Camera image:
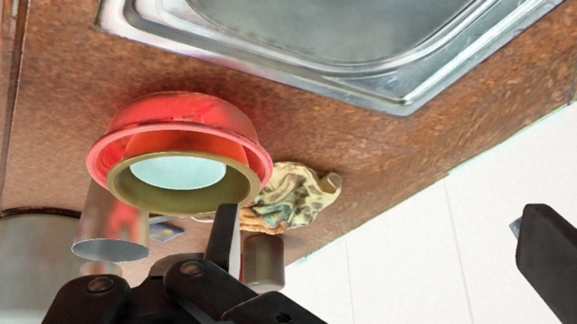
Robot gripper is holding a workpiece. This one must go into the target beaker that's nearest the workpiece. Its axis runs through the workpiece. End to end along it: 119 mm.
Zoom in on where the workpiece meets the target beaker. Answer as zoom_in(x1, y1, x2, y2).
zoom_in(0, 134, 190, 324)
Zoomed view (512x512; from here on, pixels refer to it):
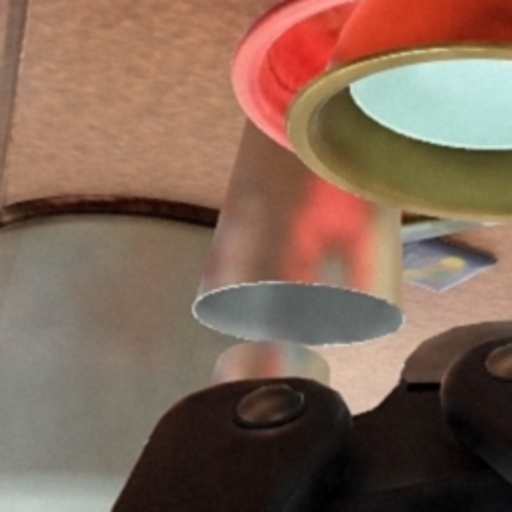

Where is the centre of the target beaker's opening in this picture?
(300,316)

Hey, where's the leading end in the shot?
(275,360)

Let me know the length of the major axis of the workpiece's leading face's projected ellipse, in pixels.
107 px

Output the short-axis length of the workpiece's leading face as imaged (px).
42 px

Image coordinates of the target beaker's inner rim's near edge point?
(305,283)

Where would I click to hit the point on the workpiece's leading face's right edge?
(328,365)

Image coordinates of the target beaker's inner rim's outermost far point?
(296,345)

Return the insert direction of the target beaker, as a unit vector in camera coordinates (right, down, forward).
[-0.04, -0.88, 0.47]

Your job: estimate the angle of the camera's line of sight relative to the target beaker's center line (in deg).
72 degrees

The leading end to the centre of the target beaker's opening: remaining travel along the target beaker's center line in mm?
25.6 mm

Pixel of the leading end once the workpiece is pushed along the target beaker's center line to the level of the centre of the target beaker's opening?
(281,315)

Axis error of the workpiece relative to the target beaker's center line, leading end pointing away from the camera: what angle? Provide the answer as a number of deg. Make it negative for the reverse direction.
7

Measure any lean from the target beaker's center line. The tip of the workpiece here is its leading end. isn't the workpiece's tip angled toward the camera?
no

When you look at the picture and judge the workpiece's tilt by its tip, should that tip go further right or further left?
The tip should go further left.

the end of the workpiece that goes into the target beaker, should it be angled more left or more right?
left
